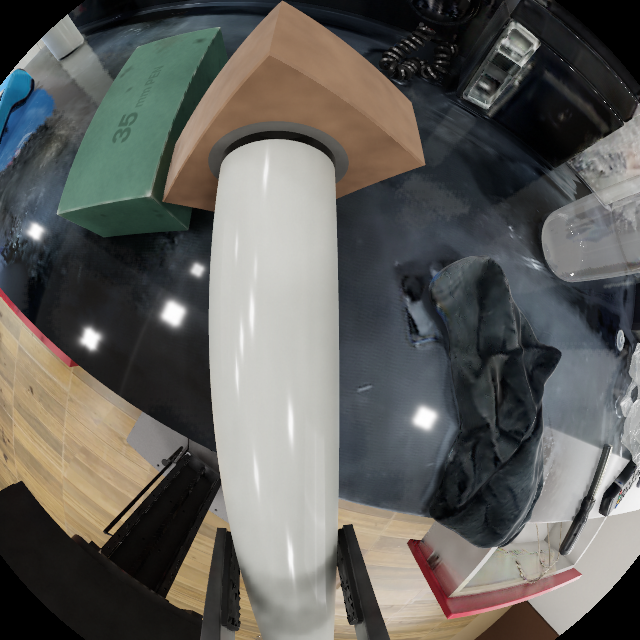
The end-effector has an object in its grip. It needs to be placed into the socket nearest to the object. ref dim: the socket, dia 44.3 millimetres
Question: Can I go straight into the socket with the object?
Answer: Yes. It's lined up and straight, so guide it straight in.
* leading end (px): (277, 172)
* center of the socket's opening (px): (278, 167)
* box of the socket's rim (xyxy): [220, 130, 336, 193]
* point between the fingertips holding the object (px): (286, 541)
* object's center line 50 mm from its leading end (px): (273, 301)
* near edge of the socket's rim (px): (280, 130)
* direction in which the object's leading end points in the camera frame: [-0.01, -1.00, 0.03]
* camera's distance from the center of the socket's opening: 11.0 cm
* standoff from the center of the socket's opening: 2 mm
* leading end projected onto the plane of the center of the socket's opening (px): (277, 167)
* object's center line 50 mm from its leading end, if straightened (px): (272, 301)
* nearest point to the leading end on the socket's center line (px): (277, 171)
